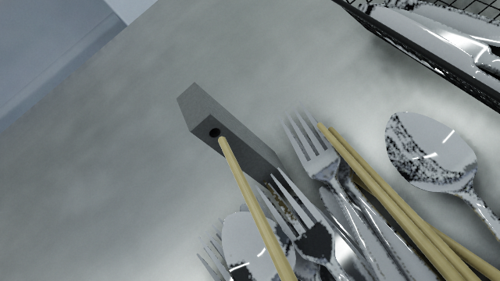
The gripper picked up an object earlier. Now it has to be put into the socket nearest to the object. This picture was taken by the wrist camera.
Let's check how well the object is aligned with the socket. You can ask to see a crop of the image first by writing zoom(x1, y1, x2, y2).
zoom(150, 90, 250, 190)
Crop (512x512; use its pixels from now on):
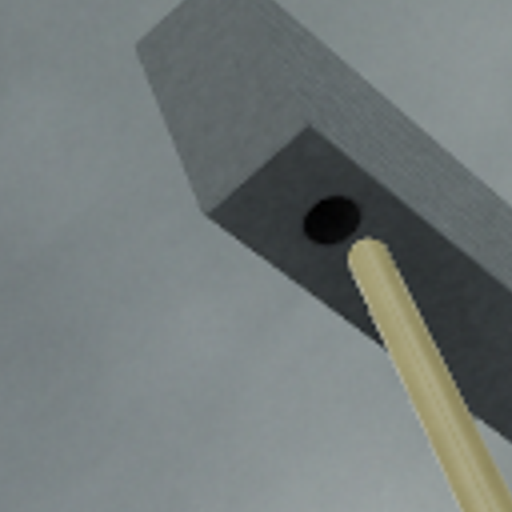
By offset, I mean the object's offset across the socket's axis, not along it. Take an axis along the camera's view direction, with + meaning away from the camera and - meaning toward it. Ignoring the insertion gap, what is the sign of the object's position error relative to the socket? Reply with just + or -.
-
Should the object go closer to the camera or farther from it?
Farther
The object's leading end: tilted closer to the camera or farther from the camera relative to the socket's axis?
Closer
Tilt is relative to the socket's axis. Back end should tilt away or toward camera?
toward
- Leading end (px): (363, 248)
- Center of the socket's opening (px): (332, 221)
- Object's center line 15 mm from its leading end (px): (415, 355)
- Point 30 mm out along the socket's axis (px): (422, 409)
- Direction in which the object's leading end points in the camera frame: [-0.37, -0.68, 0.64]
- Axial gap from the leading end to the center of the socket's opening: 12 mm
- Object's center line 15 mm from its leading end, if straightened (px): (410, 344)
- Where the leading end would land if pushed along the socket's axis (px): (328, 176)
